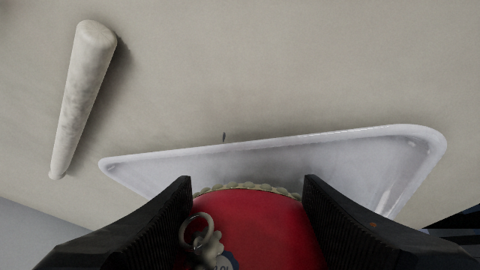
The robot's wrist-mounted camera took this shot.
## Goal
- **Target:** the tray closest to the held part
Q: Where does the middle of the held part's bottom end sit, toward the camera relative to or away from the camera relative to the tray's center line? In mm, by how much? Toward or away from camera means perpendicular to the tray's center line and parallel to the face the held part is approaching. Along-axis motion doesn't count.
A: Unclear from this view: somewhere between 19.0 mm toward and 6.0 mm toward. I'd look again from closer, or from another side.
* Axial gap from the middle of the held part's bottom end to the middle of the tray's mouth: 16.4 mm
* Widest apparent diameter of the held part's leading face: 115 px
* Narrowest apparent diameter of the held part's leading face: 55 px
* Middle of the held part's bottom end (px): (252, 215)
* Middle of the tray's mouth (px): (252, 203)
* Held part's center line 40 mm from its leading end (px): (248, 266)
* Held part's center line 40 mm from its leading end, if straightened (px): (248, 267)
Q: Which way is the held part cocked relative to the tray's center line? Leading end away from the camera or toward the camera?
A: Away
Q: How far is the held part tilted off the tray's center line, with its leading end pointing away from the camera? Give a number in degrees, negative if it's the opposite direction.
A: 9
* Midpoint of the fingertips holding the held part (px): (247, 188)
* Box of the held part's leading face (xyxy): [197, 181, 311, 238]
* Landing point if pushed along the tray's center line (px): (253, 197)
